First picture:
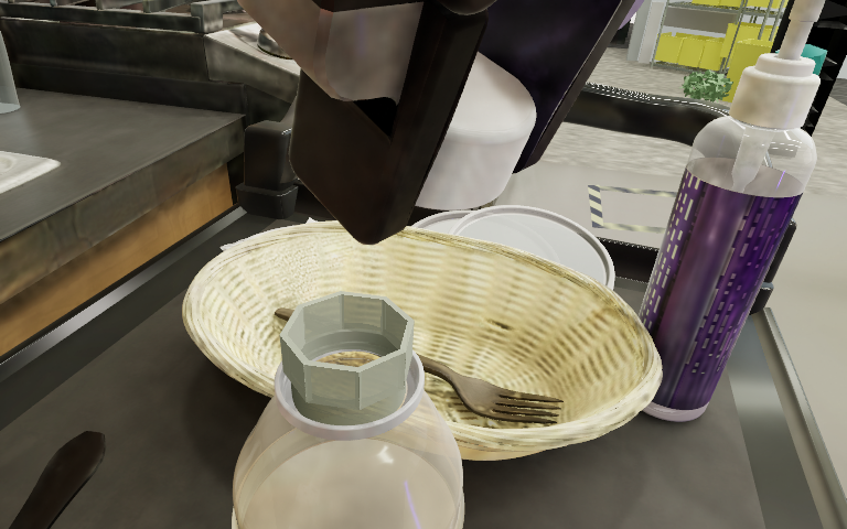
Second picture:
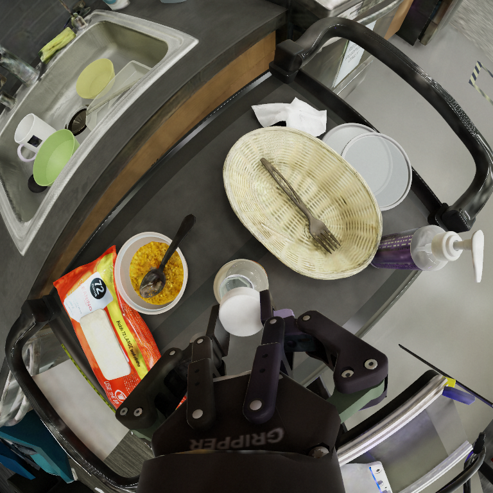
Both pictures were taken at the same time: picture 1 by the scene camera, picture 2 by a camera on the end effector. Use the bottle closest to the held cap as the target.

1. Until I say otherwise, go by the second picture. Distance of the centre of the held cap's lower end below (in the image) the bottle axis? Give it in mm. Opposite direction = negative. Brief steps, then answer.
Leading end at [242, 307], bottle at [234, 292]
Gap along the axis ≈ 40.4 mm
Pushed straight on, it lands at [247, 299]
Its miss has a component of 6.7 px toward the bottom of the picture
Scale that way ≈ 1.1 px/mm
Offset = 6.7 / 1.1 = 6.1 mm
Final answer: 6.1

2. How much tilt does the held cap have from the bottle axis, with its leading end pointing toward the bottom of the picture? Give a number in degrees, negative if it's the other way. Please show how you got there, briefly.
Leading end at [242, 307]
10 mm back along its center line: [242, 314]
If it were straight, that would be at [241, 310]
The difference has a component of 4.2 px toward the bottom of the picture
At about 1.39 px/mm, that's 4.2 / 1.39 = 3.0 mm
Its rear end leans asin(3.0 / 10) = 17° that way, so its leading end points toward the top of the picture
Final answer: -17

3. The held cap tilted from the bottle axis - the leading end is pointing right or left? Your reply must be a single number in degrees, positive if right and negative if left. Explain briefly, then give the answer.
Leading end at [242, 307]
10 mm back along its center line: [242, 314]
If it were straight, that would be at [241, 310]
The difference has a component of 1.4 px right
At about 1.43 px/mm, that's 1.4 / 1.43 = 1.0 mm
Its rear end leans asin(1.0 / 10) = 6° that way, so its leading end points left
Final answer: -6
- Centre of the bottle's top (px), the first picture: [348, 326]
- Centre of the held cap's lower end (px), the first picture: [417, 147]
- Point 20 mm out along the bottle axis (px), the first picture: [346, 245]
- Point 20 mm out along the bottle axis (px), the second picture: [231, 295]
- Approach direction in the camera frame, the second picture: [0.09, 0.06, 0.99]
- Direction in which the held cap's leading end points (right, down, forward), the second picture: [-0.02, -0.25, 0.97]
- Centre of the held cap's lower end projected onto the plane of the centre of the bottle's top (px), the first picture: [409, 328]
